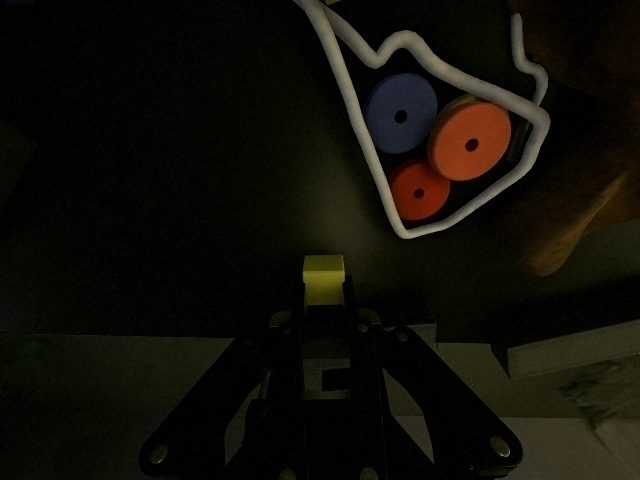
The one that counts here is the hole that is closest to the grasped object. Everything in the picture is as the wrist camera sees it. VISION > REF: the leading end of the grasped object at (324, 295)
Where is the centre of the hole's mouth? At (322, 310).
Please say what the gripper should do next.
Swing the grasped object's back end 6° toward the viewer, pivoting on its leading end. Move the grasped object 2.6 mm to the left and 8.0 mm toward the viewer. Then guide it straight in.
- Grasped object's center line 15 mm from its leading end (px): (324, 278)
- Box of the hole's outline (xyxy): [301, 298, 342, 324]
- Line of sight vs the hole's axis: 42°
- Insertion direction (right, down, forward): [0.04, 0.85, 0.53]
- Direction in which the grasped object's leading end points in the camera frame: [0.04, 0.89, 0.44]
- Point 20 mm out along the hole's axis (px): (320, 289)
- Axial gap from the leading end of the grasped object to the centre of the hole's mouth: 6.7 mm
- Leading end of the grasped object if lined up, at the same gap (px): (321, 303)
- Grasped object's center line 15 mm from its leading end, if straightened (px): (324, 279)
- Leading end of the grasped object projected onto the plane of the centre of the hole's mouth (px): (325, 301)
